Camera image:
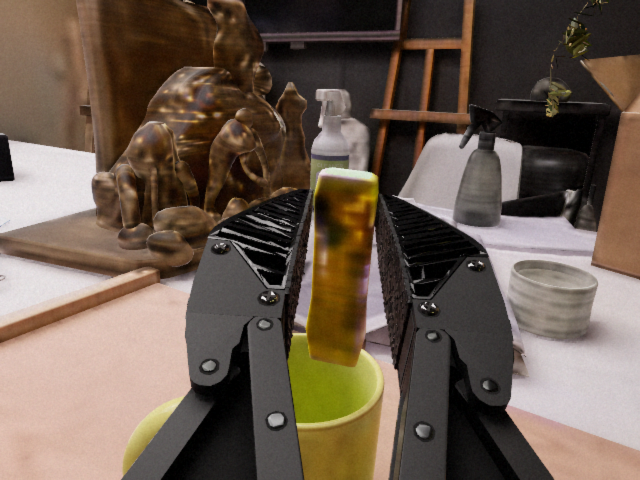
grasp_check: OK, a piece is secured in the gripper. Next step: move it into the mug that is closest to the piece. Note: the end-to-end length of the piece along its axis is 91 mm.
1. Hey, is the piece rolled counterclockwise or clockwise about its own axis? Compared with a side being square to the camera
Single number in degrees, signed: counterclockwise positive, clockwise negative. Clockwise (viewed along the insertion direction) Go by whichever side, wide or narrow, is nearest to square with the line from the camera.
-9
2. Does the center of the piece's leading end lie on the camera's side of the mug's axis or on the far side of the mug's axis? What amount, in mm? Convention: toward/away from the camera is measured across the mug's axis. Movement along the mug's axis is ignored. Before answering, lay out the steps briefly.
Leading end at [333, 358], mug at [304, 371]
Gap along the axis ≈ 13.7 mm
Pushed straight in, it lands at [332, 383]
Its miss has a component of 10.7 px towards the camera
Scale that way ≈ 1.22 px/mm
Offset = 10.7 / 1.22 = 8.8 mm
Answer: camera's side, 8.8 mm
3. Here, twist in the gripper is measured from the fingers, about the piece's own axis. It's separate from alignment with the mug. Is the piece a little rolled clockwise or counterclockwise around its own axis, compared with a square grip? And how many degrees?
clockwise, 11°
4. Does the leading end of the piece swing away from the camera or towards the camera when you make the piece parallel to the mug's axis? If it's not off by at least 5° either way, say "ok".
towards
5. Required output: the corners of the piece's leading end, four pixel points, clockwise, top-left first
[312, 347], [358, 356], [355, 370], [308, 360]
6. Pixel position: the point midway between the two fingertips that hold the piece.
[344, 200]
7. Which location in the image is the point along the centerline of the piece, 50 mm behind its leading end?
[340, 269]
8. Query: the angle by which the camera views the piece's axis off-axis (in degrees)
45°
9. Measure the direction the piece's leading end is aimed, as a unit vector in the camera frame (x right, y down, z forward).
[-0.04, 0.86, 0.51]
